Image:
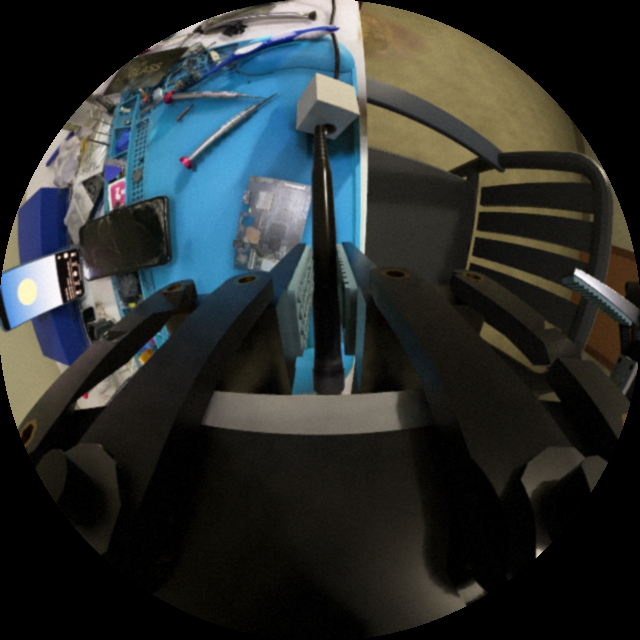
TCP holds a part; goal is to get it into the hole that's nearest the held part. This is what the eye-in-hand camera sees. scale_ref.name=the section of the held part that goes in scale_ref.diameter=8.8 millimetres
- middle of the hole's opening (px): (327, 129)
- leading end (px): (319, 126)
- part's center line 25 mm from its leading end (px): (320, 151)
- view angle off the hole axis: 47°
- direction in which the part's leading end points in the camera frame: [-0.03, -1.00, -0.03]
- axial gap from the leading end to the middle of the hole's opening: 4 mm
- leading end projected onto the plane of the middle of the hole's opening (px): (318, 123)

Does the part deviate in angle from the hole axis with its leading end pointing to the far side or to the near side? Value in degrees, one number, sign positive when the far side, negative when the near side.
4

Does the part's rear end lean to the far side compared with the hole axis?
no

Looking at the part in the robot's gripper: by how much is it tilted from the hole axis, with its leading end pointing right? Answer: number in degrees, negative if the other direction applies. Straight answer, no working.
-1

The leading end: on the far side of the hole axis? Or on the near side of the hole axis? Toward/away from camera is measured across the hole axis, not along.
near side

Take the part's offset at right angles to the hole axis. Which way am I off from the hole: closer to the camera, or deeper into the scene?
Closer to the camera.
